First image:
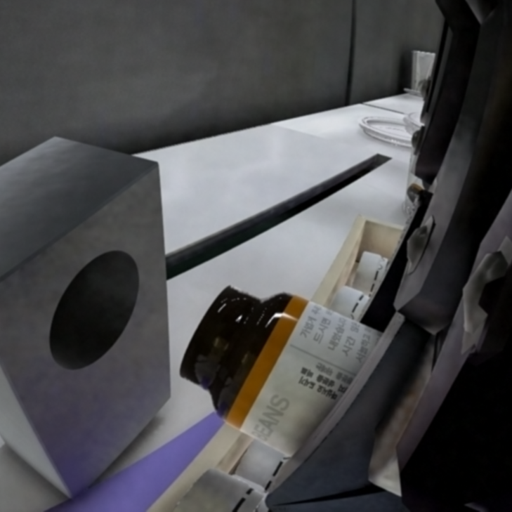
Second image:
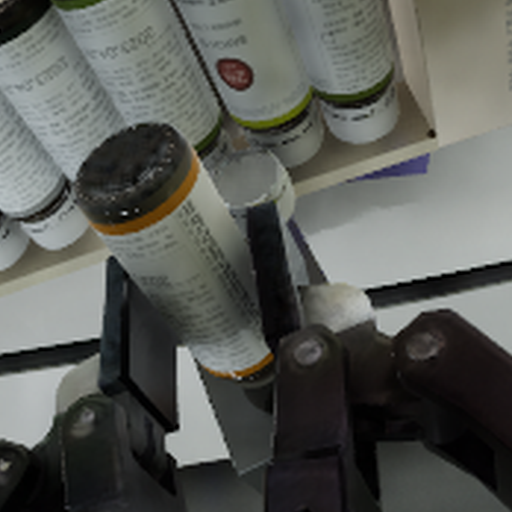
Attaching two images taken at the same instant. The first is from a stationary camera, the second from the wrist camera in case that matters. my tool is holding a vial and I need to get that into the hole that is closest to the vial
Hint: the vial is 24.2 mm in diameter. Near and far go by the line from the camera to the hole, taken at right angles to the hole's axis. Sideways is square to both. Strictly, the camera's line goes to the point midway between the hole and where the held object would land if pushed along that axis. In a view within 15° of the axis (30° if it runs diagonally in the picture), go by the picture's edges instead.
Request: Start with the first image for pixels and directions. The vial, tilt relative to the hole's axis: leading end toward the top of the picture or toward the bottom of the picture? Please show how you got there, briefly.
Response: Leading end at (208, 332)
20 mm back along its center line: (310, 382)
If it were straight, that would be at (313, 376)
The difference has a component of 6.8 px toward the bottom of the picture
At about 6.24 px/mm, that's 6.8 / 6.24 = 1.1 mm
Its rear end leans asin(1.1 / 20) = 3° that way, so its leading end points toward the top of the picture
Final answer: Up
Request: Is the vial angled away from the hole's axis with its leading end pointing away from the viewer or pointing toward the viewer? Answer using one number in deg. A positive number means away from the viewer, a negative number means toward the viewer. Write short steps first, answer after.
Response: If it were straight, the vial would be seen about 72° from end-on
It's seen about 78° from end-on
Its rear end leans 78 - 72 = 6° away from the viewer, so its leading end points toward the viewer
Final answer: -6
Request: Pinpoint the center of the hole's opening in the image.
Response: (98, 312)
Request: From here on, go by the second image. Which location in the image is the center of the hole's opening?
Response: (285, 371)
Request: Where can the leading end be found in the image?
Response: (256, 356)
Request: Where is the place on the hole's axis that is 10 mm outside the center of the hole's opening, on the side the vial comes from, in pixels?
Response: (275, 356)
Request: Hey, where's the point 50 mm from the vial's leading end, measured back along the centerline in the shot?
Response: (171, 231)
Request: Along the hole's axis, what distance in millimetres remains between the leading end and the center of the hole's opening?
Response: 23.4 mm
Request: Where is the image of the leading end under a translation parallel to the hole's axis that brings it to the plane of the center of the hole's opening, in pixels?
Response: (280, 390)
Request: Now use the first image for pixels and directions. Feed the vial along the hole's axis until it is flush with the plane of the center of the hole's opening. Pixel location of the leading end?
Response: (106, 284)
